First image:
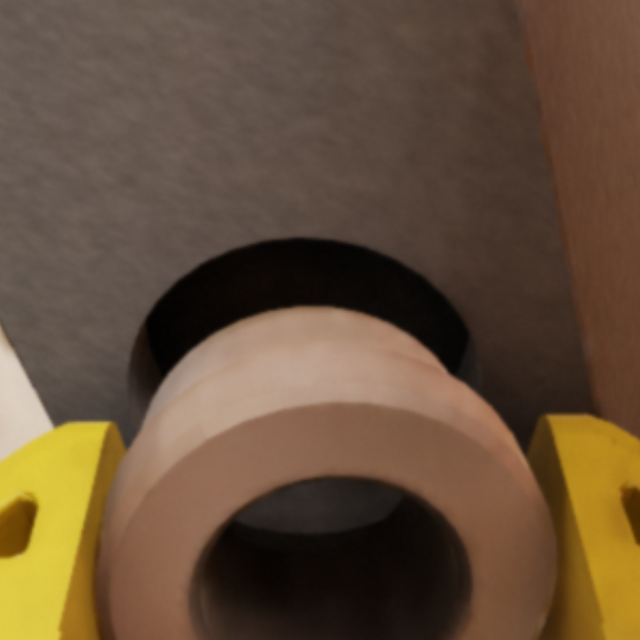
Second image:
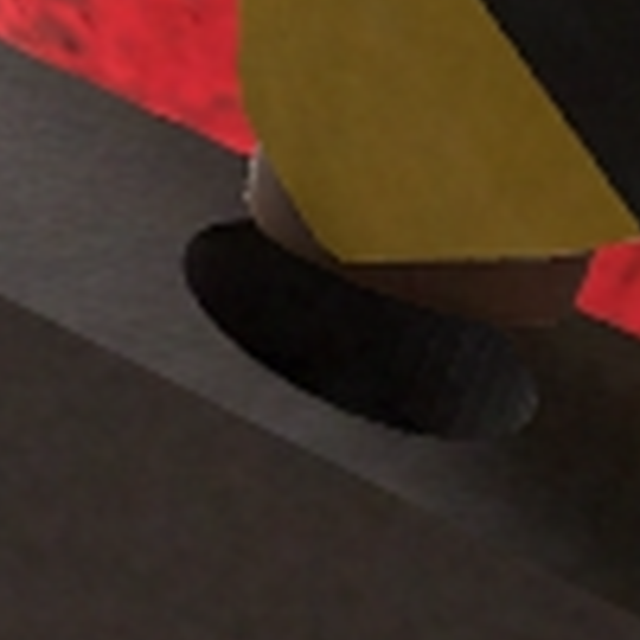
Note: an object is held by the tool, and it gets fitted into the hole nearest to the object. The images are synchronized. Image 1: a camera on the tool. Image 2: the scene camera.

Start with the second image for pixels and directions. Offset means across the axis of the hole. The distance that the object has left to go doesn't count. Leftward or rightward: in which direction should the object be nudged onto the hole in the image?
Leftward
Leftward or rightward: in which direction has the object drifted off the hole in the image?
Rightward
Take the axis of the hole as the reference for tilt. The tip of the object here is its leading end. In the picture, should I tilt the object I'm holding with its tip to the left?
Yes
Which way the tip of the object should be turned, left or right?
It should be turned to the left.
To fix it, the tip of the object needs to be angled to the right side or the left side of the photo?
It needs to be angled to the left side.
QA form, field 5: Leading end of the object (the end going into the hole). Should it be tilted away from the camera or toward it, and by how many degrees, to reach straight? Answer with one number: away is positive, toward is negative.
9°
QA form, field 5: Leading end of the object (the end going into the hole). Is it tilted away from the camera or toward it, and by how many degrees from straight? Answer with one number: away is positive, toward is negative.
-9°
